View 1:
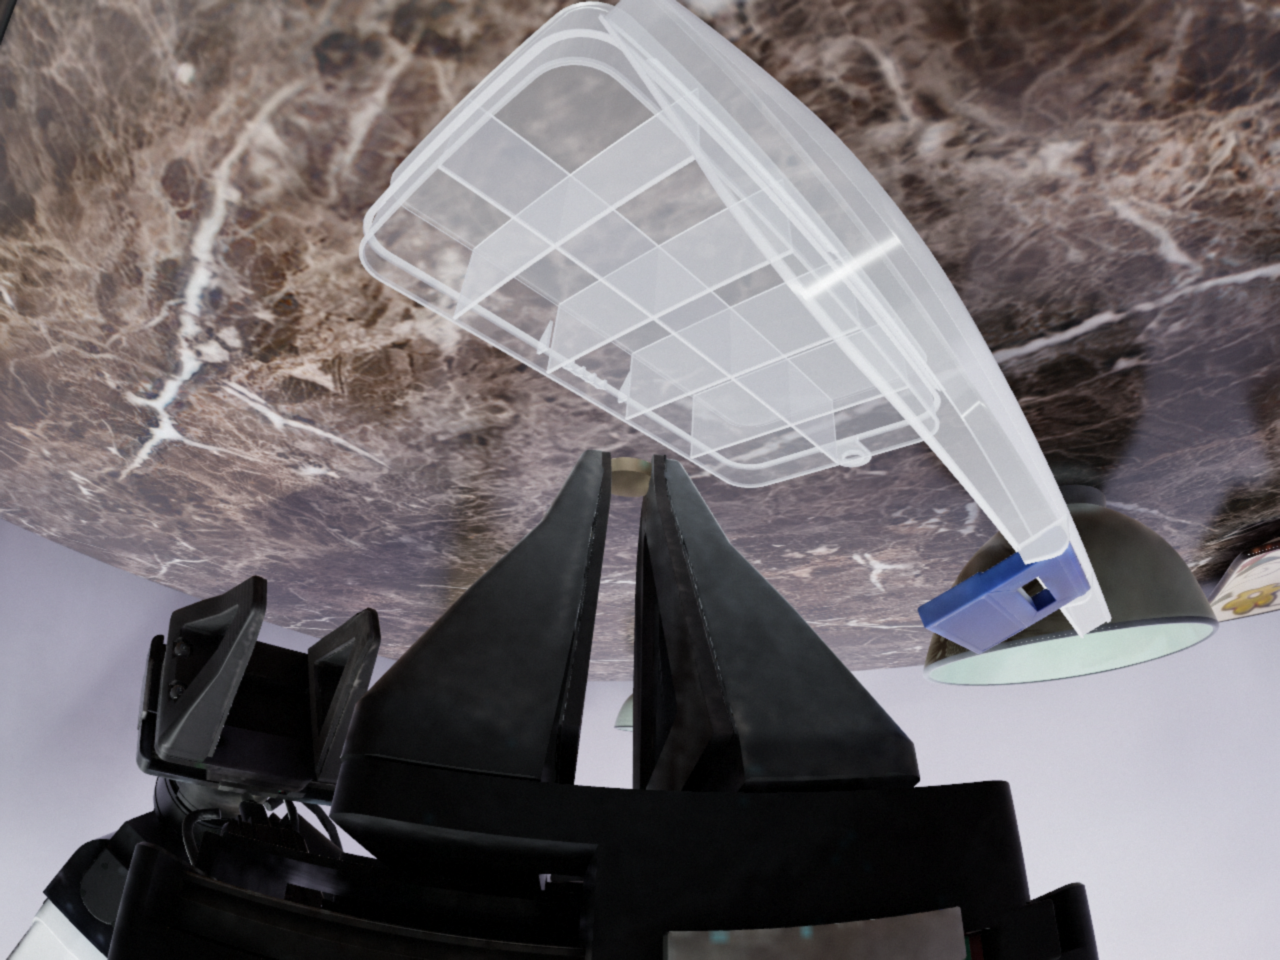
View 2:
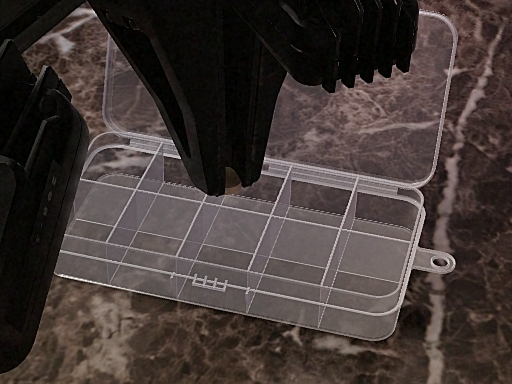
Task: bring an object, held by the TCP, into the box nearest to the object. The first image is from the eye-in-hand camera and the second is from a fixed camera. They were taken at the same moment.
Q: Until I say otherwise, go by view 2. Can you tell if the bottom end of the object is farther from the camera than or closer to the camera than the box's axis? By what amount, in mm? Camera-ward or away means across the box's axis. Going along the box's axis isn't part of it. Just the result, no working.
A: 0 mm
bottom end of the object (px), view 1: [629, 464]
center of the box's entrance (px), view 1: [637, 375]
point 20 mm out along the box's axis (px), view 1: [631, 458]
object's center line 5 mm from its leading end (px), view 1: [627, 487]
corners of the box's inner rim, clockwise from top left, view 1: [549, 373], [653, 320], [728, 377], [625, 418]
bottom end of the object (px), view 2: [224, 187]
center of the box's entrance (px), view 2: [224, 236]
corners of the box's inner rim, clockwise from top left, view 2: [203, 203], [269, 215], [246, 270], [177, 256]
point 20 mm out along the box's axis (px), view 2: [225, 190]
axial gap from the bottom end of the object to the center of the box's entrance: 21 mm
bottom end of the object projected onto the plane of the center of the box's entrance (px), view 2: [224, 236]
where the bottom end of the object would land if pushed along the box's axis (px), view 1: [636, 375]
